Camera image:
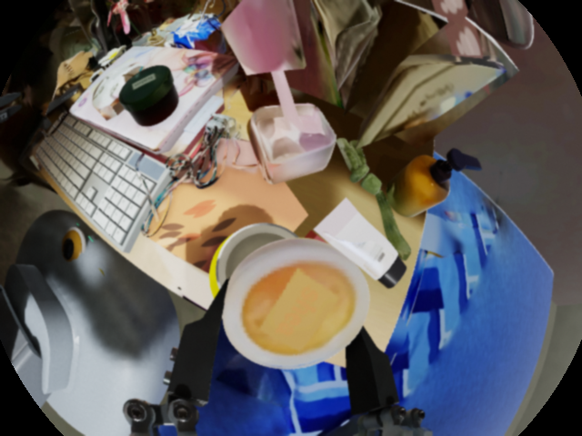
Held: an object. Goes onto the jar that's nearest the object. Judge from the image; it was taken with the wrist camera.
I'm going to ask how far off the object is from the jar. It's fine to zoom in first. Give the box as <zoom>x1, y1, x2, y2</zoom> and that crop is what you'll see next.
<zoom>170, 190, 410, 430</zoom>
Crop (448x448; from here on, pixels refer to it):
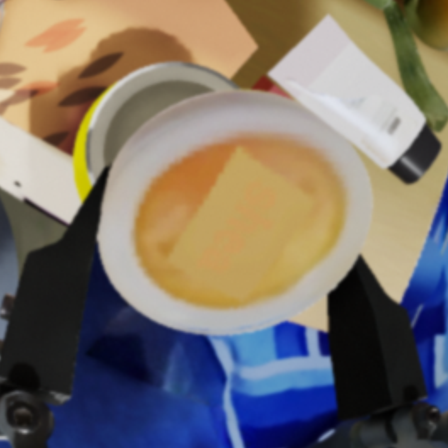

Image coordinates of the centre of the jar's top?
(175, 151)

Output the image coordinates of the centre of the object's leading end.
(232, 210)

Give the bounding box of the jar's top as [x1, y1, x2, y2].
[86, 62, 266, 241]

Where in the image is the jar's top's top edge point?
(177, 61)

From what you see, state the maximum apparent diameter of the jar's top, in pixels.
184 px

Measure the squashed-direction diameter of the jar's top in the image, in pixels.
179 px

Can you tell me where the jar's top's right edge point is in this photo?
(268, 152)

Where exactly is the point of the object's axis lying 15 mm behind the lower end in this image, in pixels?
(244, 242)

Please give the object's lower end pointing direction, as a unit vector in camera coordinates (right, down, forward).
[-0.18, -0.17, 0.97]

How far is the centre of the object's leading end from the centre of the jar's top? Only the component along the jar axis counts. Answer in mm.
Unclear from nearly end-on: probably 19 to 33 mm. A look from the side would settle it.

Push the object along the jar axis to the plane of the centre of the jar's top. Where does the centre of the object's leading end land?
(223, 202)

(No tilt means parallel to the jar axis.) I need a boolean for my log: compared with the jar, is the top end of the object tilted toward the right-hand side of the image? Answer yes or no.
yes

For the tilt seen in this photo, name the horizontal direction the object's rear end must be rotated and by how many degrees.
Left, 6°

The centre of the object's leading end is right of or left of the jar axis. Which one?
Right

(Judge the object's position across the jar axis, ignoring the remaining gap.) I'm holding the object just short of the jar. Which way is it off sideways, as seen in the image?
Right.

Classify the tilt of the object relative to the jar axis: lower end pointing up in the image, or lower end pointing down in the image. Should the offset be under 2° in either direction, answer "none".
Up

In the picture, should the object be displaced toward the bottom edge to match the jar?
No

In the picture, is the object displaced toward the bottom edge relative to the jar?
Yes
